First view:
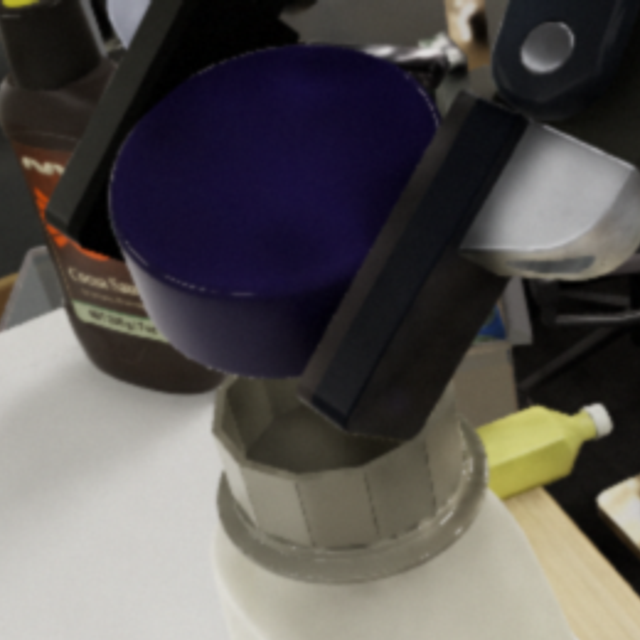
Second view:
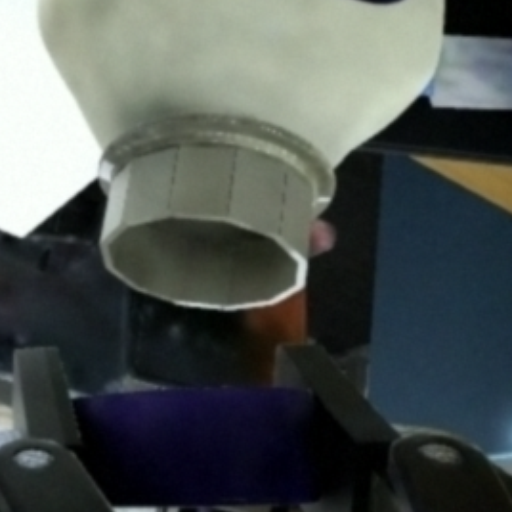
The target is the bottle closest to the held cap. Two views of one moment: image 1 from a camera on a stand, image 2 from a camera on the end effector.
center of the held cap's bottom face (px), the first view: (293, 250)
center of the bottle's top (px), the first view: (330, 393)
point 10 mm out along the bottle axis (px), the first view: (317, 338)
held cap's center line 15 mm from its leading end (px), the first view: (271, 170)
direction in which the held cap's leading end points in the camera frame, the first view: [0.24, 0.52, 0.82]
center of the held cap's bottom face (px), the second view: (179, 397)
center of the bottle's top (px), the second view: (201, 265)
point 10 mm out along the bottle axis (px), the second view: (193, 317)
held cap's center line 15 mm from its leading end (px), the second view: (185, 492)
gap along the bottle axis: 24.4 mm
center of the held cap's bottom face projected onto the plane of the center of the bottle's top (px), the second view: (198, 264)
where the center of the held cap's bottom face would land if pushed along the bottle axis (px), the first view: (328, 392)
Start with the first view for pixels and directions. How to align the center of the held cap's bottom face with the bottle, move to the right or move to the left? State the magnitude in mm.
right, 0.2 mm
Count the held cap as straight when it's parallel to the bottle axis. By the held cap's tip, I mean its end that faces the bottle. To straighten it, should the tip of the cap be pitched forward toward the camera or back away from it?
The tip should be pitched forward toward the camera.
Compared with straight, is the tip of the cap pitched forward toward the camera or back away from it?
The tip is pitched back away from the camera.
